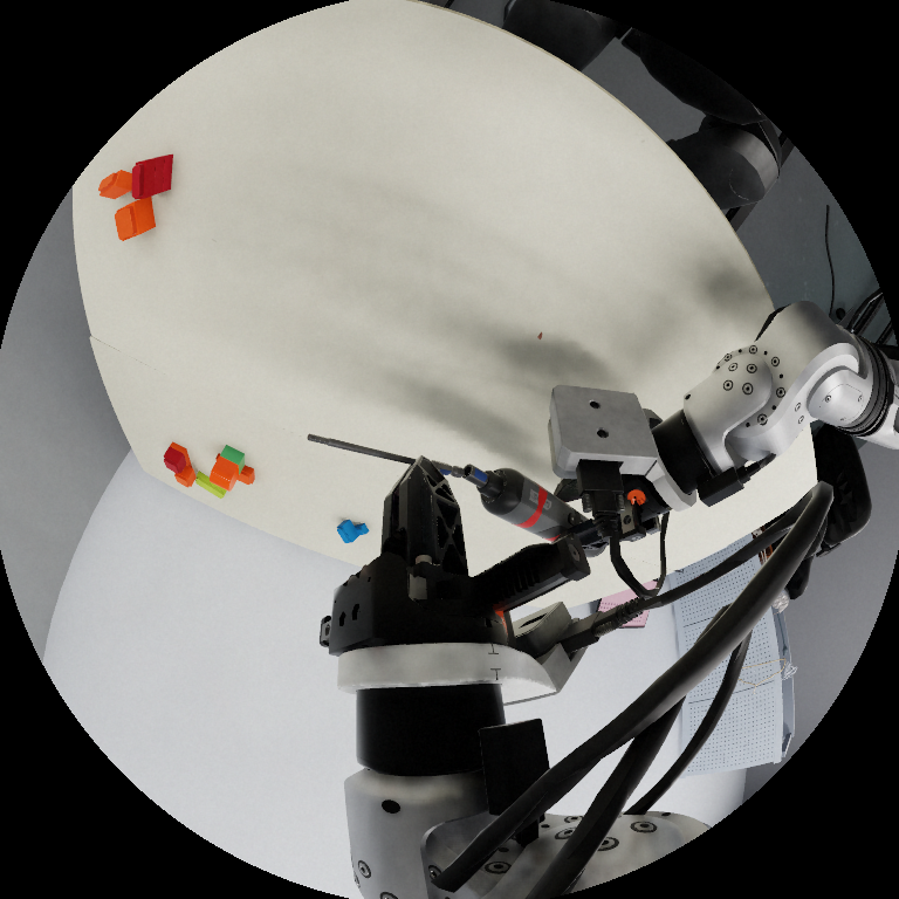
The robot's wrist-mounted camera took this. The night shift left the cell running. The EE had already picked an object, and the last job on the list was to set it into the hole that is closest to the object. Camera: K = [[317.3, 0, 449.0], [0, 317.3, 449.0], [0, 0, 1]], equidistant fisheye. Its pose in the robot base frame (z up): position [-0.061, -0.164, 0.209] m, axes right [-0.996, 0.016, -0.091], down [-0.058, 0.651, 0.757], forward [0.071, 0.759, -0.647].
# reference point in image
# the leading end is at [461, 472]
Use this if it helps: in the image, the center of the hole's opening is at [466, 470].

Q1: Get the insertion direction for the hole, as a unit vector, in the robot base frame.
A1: [-0.74, 0.68, -0.04]

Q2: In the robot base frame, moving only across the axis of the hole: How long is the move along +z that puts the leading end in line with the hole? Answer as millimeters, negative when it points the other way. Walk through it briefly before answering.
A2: Move toward the bottom of the picture ≈ -2.7 mm, along [0.44, 0.53, 0.73]
Move to the far side ≈ 0.5 mm, along [0.51, 0.52, -0.69]
z: -2.7 × 0.73 + 0.5 × -0.69 = -2.3 mm
=> -2.3

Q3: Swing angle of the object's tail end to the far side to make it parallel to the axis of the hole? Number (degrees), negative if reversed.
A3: 17

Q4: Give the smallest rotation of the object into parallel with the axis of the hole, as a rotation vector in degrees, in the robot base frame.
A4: [13, 15, 5]

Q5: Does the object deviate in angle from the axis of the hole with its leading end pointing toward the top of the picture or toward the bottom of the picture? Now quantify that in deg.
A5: 11° up

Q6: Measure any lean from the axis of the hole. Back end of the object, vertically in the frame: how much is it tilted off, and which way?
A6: 11°, down

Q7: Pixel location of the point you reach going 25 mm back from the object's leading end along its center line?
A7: [433, 466]

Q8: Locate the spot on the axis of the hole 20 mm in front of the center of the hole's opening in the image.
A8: [442, 457]

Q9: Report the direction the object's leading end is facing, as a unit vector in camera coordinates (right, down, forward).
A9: [0.66, 0.20, 0.72]

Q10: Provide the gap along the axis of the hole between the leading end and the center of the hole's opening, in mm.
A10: 3.3

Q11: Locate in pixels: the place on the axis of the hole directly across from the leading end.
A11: [463, 468]

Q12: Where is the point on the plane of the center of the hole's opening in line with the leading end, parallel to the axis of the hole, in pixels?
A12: [465, 474]
